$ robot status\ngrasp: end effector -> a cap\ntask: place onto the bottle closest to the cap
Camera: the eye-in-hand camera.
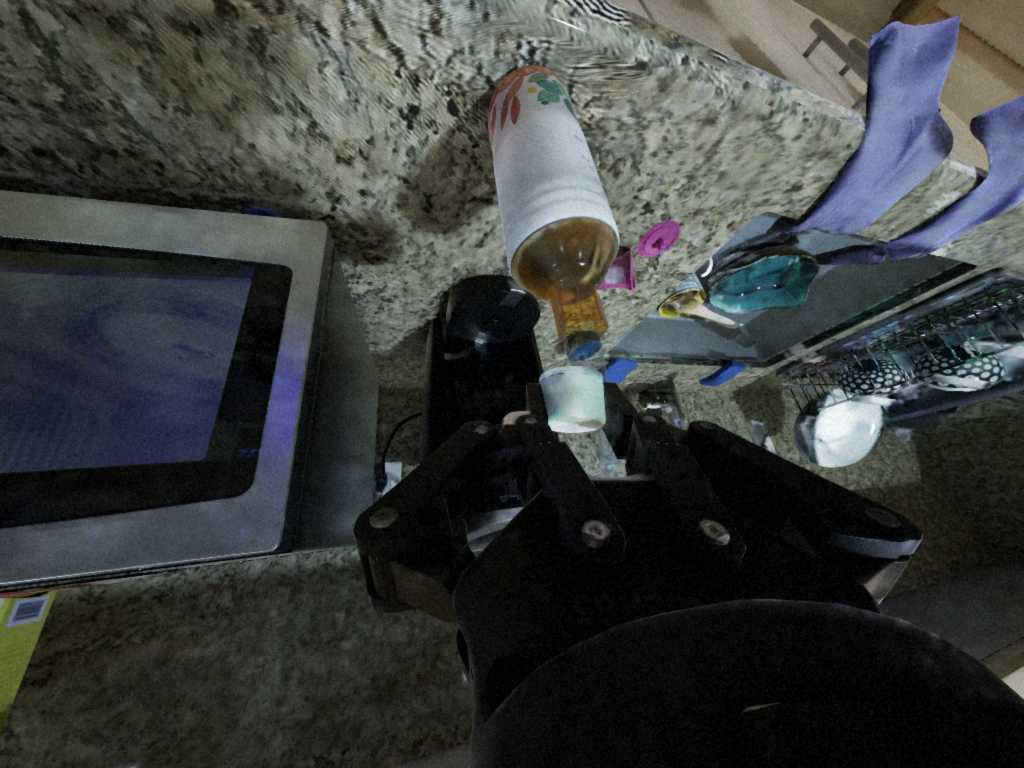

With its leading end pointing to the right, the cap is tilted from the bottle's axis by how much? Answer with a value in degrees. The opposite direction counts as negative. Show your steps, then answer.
Leading end at (570, 378)
20 mm back along its center line: (571, 416)
If it were straight, that would be at (578, 415)
The difference has a component of 7.1 px to the left
At about 2.09 px/mm, that's 7.1 / 2.09 = 3.4 mm
Its back end leans asin(3.4 / 20) = 10° that way, so its leading end points to the right
Answer: 10
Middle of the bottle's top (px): (583, 333)
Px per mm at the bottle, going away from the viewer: 0.9
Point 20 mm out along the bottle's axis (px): (591, 366)
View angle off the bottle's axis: 60°
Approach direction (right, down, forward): [-0.12, -0.91, 0.40]
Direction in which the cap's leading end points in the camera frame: [0.05, -0.92, 0.38]
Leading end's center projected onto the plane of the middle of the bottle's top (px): (561, 338)
